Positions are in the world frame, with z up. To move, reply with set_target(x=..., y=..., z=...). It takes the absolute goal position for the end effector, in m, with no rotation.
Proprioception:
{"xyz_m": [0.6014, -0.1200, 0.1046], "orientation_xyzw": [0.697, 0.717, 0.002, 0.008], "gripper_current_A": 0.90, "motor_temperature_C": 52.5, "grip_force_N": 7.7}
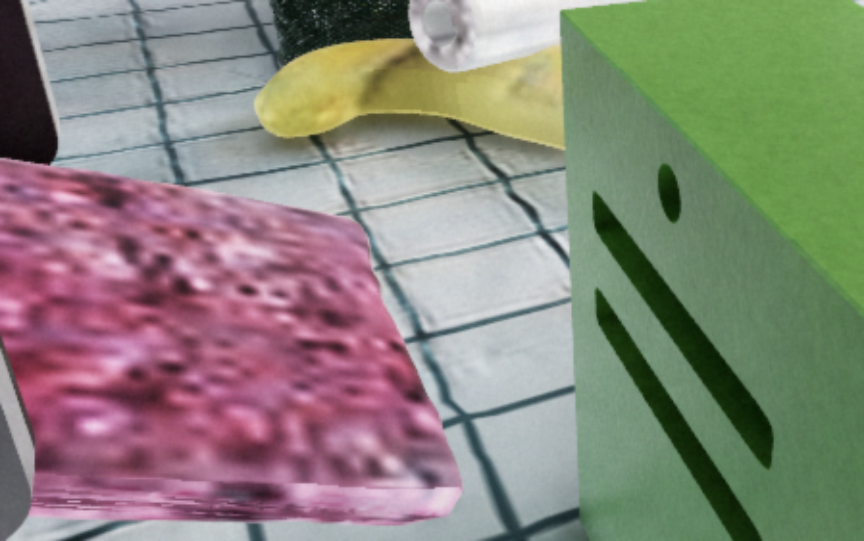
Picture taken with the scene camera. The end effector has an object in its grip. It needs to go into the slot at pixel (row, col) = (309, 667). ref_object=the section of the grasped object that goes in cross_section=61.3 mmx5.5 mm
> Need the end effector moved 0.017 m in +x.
set_target(x=0.6184, y=-0.1200, z=0.1046)
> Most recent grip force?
7.7 N
